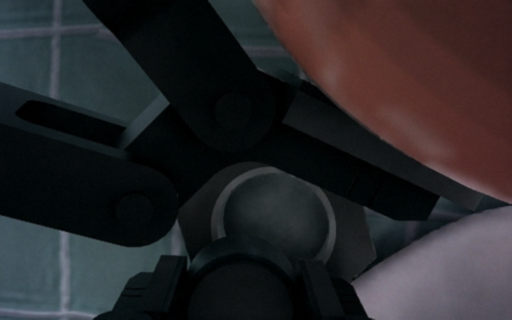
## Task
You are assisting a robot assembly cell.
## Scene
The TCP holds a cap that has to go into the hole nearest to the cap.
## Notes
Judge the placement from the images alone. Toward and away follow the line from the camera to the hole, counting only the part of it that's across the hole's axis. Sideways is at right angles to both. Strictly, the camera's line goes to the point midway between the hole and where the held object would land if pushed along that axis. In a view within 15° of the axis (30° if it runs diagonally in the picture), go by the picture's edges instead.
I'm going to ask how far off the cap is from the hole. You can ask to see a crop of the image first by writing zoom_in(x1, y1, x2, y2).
zoom_in(70, 20, 370, 320)
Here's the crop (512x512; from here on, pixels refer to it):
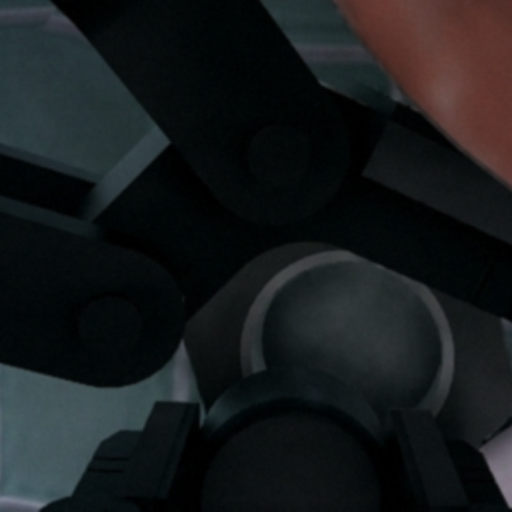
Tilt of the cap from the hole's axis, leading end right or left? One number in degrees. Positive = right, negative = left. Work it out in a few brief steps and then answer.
Leading end at [291, 455]
10 mm back along its center line: [291, 482]
If it were straight, that would be at [281, 477]
The difference has a component of 10.7 px right
At about 6.6 px/mm, that's 10.7 / 6.6 = 1.6 mm
Its rear end leans asin(1.6 / 10) = 9° that way, so its leading end points left
Answer: -9
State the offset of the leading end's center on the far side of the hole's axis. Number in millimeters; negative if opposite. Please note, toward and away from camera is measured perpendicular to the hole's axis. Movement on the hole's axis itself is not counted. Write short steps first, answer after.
Leading end at [291, 455], hole at [345, 356]
Gap along the axis ≈ 4.2 mm
Pushed straight in, it lands at [294, 447]
Its miss has a component of 103.7 px to the far side
Scale that way ≈ 5.86 px/mm
Offset = 103.7 / 5.86 = 17.7 mm
Answer: 17.7
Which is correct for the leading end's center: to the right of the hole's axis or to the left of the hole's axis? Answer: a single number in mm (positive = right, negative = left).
-2.0
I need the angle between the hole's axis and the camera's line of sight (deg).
14°
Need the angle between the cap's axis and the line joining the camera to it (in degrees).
23°
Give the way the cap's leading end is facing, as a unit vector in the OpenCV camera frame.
[-0.03, -0.18, 0.98]
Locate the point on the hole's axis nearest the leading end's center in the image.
[343, 362]
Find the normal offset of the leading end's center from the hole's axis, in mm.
17.8 mm
